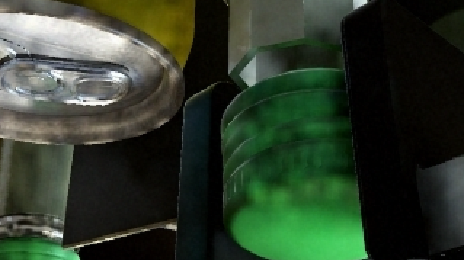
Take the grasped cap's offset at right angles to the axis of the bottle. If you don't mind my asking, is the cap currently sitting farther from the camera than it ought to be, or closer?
closer

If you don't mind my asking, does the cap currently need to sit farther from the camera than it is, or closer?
farther

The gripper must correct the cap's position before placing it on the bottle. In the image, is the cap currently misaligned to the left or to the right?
To the right

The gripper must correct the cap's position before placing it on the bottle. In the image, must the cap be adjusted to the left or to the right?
To the left

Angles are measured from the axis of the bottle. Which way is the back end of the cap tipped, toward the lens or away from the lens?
Toward the lens
